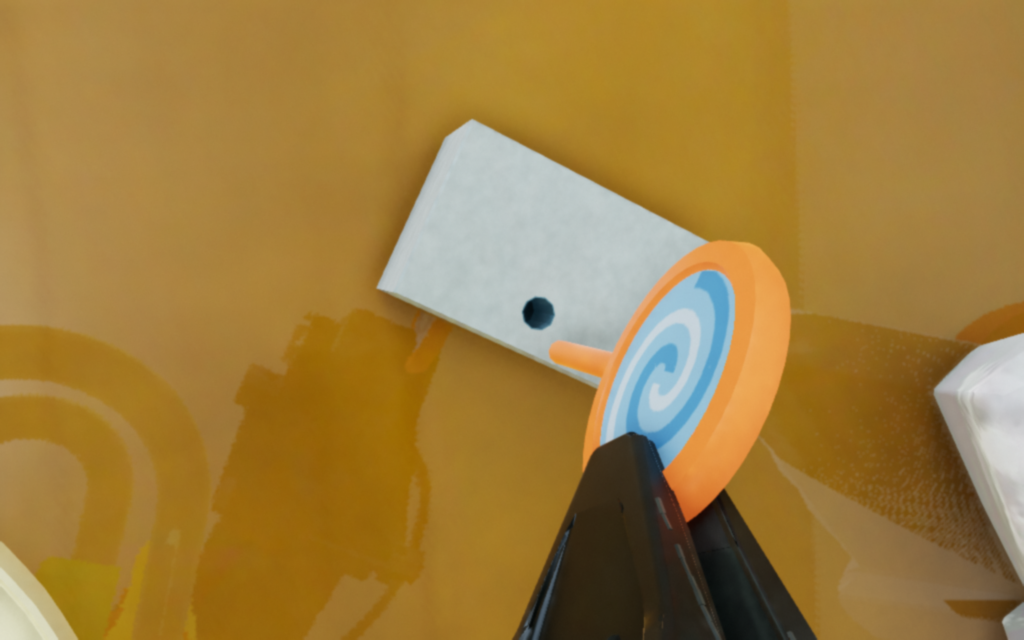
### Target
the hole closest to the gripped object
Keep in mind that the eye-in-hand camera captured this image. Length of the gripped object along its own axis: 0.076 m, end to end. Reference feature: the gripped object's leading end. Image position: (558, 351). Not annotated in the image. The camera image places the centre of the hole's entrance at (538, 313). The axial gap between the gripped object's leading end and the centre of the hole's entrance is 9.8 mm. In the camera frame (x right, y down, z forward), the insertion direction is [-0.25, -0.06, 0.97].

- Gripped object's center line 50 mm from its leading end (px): (663, 380)
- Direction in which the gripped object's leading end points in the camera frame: [-0.25, -0.05, 0.97]
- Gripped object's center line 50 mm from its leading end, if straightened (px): (665, 384)
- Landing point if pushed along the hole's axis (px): (543, 347)
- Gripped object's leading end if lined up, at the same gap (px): (552, 316)

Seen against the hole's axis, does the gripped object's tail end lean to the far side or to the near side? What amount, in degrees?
Near side, 0.4°

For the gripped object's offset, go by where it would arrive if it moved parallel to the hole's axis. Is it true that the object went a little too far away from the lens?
Yes

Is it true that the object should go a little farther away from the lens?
No

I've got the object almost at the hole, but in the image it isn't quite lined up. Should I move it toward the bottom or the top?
top

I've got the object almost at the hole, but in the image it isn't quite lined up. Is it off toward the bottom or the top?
bottom

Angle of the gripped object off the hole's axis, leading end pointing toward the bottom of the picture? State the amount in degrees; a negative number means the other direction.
+0.5

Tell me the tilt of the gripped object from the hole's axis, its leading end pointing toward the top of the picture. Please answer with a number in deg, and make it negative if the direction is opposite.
-0.5
